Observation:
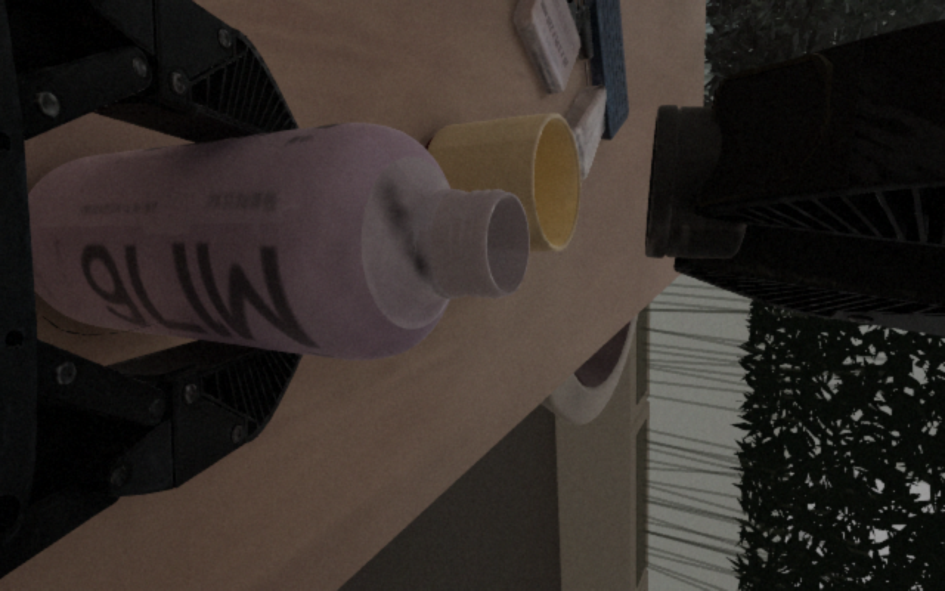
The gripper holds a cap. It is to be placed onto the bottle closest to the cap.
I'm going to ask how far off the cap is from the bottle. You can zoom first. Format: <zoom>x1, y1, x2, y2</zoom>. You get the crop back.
<zoom>390, 50, 720, 380</zoom>
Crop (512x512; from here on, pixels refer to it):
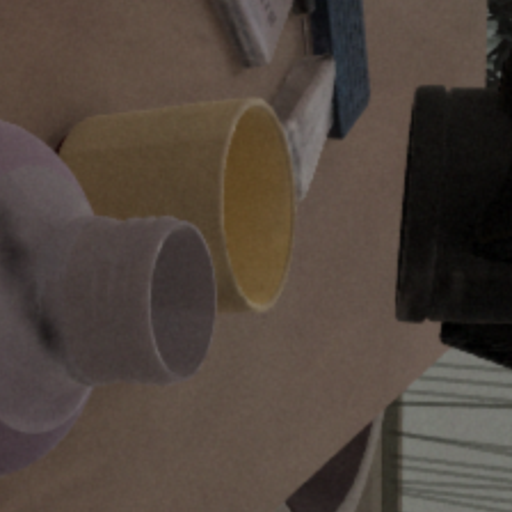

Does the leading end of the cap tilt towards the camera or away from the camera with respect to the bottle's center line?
towards

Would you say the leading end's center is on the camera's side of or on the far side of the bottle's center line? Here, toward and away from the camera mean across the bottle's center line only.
far side

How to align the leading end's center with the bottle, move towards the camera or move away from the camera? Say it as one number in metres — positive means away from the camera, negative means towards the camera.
-0.004

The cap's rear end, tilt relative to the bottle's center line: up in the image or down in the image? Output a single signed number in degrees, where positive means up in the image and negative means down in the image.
-3

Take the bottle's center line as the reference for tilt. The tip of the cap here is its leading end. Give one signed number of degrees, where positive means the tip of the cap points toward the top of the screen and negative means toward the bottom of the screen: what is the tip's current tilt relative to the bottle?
3

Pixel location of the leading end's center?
(404,206)

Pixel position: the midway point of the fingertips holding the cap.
(463,197)

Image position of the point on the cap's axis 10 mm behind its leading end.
(484,208)

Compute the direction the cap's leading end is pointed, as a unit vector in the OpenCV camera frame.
[-0.96, -0.08, 0.26]

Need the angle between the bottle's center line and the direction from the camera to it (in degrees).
64°

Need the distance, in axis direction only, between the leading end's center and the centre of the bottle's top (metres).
0.031 m

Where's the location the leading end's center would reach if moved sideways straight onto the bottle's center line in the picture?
(395,304)
